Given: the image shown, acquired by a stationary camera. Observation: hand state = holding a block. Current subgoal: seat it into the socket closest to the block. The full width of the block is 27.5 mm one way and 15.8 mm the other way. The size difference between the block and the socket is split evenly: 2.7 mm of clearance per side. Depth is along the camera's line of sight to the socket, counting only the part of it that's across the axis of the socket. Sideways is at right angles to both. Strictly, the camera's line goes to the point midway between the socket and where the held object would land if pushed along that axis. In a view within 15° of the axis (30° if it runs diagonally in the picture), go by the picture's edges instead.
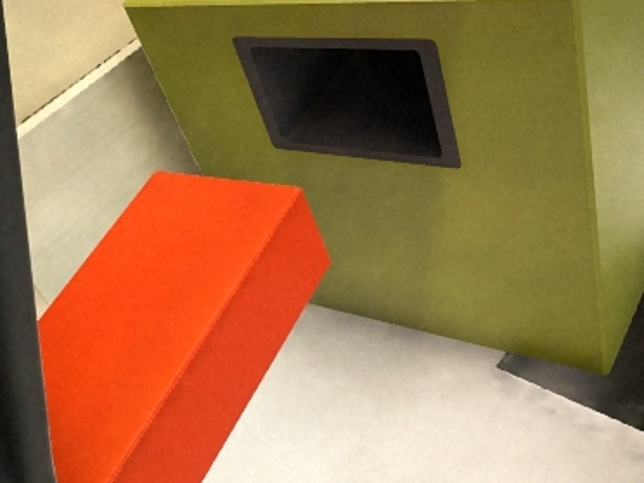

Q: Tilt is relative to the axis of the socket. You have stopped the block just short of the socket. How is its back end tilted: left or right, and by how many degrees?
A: Right, 3°

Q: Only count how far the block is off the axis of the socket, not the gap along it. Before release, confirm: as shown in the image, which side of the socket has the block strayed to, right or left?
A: Left

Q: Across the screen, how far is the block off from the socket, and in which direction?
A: 2 mm to the left

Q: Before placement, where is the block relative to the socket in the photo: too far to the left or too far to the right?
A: It's too far to the left.
